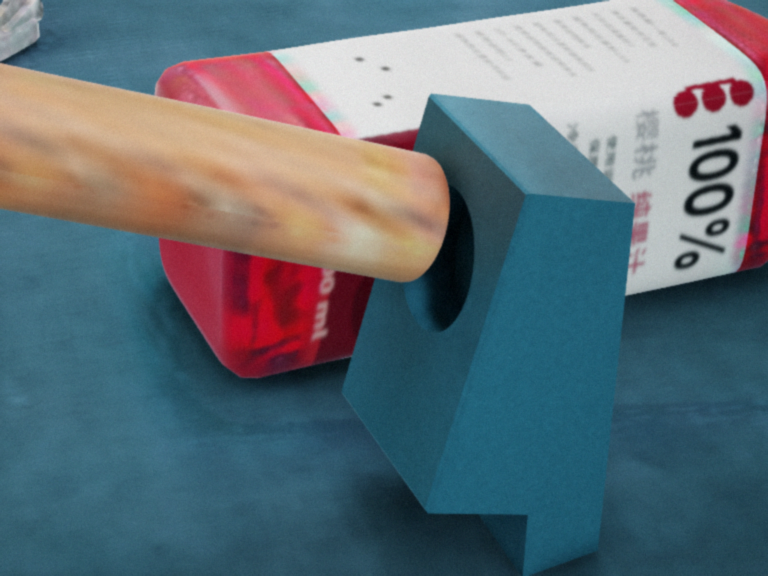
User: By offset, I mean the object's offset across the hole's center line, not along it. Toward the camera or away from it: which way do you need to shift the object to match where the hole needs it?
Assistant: Toward
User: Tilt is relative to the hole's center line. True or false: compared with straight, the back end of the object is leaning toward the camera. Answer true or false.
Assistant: true
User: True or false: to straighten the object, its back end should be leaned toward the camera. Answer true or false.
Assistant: false
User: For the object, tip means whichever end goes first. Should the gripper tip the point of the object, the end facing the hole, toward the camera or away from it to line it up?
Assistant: Toward the camera
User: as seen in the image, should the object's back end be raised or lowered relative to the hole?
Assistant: it should be lowered.
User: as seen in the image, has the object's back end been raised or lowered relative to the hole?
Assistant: it's been raised.
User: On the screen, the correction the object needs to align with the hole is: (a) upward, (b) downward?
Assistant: (b) downward
